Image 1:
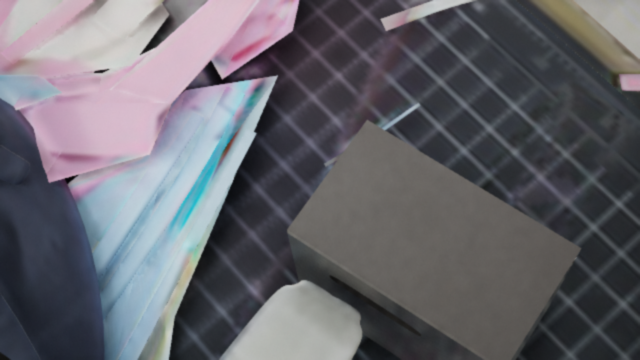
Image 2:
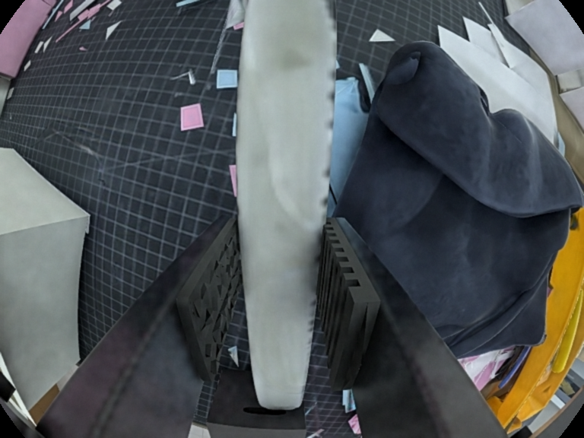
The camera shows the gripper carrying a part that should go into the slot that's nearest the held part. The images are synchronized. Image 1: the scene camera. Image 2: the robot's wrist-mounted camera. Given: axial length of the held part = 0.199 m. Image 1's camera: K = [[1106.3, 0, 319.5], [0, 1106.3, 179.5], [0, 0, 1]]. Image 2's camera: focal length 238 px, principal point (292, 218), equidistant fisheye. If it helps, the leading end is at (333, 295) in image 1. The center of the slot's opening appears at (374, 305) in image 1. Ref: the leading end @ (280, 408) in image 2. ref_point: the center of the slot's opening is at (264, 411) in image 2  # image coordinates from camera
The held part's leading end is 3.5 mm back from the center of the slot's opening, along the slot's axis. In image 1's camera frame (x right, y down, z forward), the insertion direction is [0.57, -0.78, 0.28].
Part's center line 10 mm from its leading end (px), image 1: (310, 327)
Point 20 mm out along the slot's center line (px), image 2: (263, 391)
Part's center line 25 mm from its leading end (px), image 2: (280, 391)
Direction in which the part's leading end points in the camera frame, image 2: [-0.04, 0.92, 0.38]
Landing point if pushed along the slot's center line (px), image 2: (280, 411)
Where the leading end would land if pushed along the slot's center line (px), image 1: (341, 284)
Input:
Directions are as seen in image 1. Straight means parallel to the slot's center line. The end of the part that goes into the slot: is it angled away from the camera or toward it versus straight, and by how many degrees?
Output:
Away from the camera, 15°
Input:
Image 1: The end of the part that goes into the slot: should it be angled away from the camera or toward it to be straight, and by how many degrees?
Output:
Toward the camera, 15°
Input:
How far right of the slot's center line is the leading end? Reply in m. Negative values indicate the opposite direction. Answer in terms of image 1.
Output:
-0.009
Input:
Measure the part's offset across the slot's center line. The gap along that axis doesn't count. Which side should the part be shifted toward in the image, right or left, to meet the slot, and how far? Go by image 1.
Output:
Right, 9 mm
